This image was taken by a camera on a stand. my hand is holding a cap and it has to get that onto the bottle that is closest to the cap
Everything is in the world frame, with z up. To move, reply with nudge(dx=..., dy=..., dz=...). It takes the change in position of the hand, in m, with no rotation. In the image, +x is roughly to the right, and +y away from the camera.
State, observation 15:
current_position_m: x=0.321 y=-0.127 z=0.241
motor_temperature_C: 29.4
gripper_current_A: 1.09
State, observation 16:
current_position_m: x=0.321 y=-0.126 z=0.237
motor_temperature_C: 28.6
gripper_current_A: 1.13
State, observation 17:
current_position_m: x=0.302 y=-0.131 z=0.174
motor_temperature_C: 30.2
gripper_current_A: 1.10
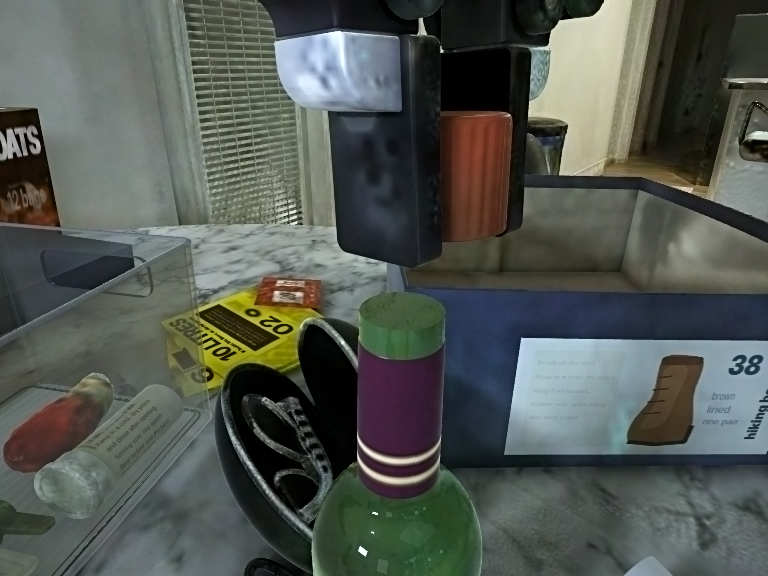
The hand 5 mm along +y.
nudge(dx=0.000, dy=0.005, dz=0.000)

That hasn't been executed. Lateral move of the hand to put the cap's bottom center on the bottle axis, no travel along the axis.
nudge(dx=-0.007, dy=0.010, dz=0.000)

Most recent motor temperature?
30.2 C

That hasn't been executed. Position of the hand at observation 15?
x=0.321 y=-0.127 z=0.241
